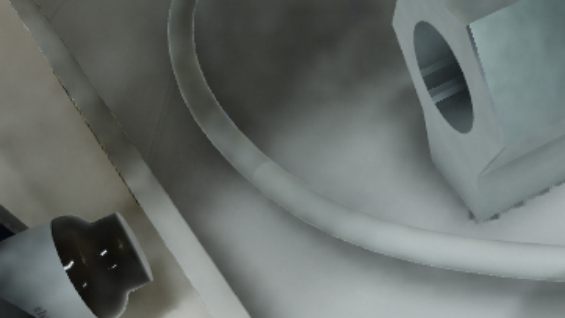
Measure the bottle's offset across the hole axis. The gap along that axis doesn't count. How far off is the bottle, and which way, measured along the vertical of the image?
4.2 mm toward the bottom

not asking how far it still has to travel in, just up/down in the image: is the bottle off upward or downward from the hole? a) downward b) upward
a

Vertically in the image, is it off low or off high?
Low

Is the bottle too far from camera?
Yes
